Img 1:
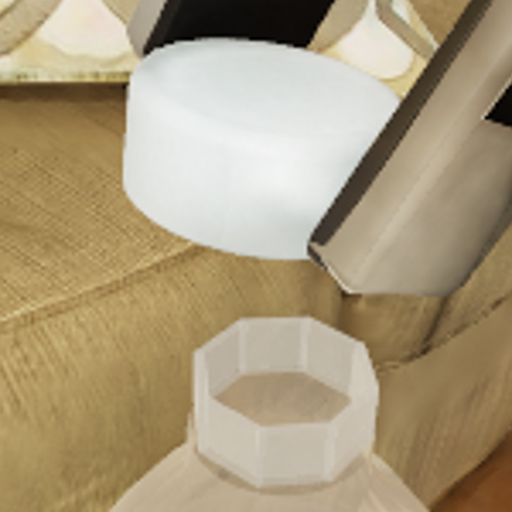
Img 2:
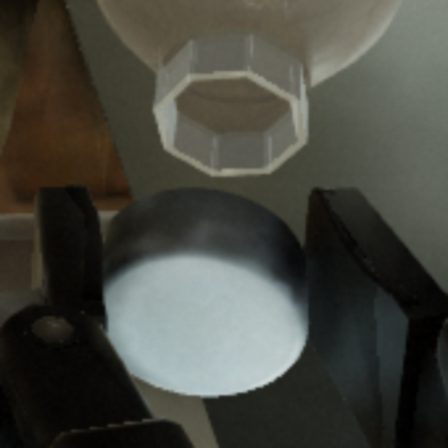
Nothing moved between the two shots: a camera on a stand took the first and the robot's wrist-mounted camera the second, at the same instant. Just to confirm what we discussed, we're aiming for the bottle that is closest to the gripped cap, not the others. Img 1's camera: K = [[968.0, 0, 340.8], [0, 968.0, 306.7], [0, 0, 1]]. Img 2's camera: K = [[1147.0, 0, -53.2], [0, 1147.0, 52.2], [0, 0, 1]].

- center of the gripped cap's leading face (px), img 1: (258, 193)
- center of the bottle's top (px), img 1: (285, 369)
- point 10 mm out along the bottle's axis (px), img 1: (290, 307)
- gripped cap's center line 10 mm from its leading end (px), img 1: (270, 109)
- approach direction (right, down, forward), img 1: [-0.09, 0.80, 0.59]
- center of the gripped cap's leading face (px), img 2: (199, 263)
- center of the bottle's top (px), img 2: (229, 125)
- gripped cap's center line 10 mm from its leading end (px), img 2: (196, 313)
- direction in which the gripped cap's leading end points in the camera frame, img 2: [0.23, -0.55, 0.80]
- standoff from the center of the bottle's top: 26.0 mm
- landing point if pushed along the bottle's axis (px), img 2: (210, 139)
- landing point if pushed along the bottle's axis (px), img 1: (250, 369)

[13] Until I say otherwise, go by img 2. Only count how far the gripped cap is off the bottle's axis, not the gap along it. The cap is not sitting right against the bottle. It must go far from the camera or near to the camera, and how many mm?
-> Near to the camera, by 3.6 mm.

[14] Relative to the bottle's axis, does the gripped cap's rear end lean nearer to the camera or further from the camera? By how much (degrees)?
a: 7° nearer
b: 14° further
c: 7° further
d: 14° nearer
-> a

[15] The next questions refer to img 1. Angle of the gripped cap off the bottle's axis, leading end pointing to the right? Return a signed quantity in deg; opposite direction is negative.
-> -5

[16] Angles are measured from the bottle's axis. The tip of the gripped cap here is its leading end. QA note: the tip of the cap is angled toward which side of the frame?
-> Left
